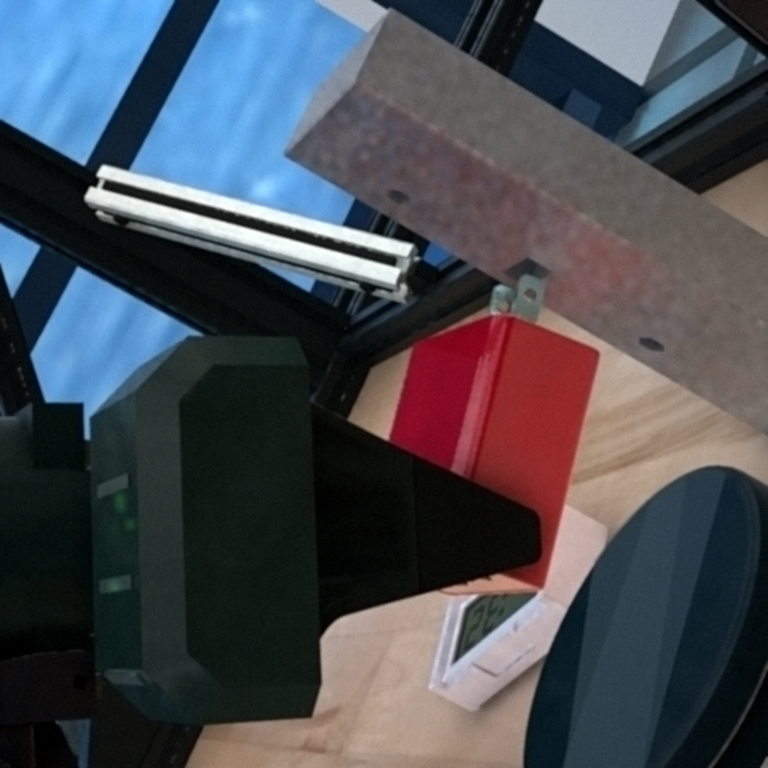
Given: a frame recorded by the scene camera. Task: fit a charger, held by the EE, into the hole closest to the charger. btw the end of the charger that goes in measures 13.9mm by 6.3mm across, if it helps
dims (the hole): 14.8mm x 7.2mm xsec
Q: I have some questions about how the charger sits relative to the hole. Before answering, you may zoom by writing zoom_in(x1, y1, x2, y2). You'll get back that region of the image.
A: zoom_in(260, 140, 600, 480)
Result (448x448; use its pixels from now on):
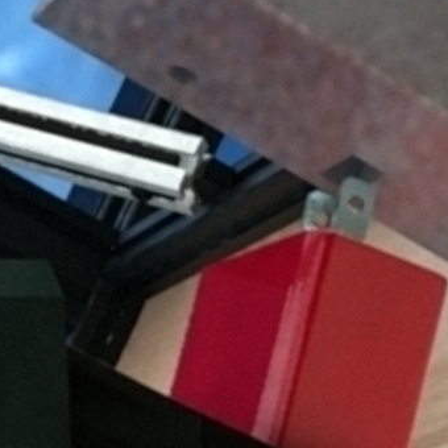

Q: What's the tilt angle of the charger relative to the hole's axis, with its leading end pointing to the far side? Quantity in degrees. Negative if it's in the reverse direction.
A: -3.8

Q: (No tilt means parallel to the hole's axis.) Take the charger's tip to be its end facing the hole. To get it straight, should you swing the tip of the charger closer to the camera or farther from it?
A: farther

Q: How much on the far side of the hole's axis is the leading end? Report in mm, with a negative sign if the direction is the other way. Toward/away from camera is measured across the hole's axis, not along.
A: 0.0

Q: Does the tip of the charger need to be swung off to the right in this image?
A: Yes.

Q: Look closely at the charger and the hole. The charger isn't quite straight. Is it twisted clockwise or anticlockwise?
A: clockwise

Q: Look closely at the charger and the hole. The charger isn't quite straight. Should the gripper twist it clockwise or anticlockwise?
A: anticlockwise

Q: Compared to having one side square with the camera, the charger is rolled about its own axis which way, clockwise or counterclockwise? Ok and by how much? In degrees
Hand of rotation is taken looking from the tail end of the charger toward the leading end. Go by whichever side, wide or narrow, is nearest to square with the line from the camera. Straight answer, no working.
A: 24.0° clockwise
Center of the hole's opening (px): (352, 174)
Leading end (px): (343, 188)
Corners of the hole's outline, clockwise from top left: (318, 174), (352, 154), (387, 174), (352, 193)
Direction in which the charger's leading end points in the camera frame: [0.25, -0.93, 0.25]
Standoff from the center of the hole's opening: 3.2 mm
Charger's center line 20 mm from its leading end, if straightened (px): (299, 287)
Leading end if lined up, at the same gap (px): (345, 189)
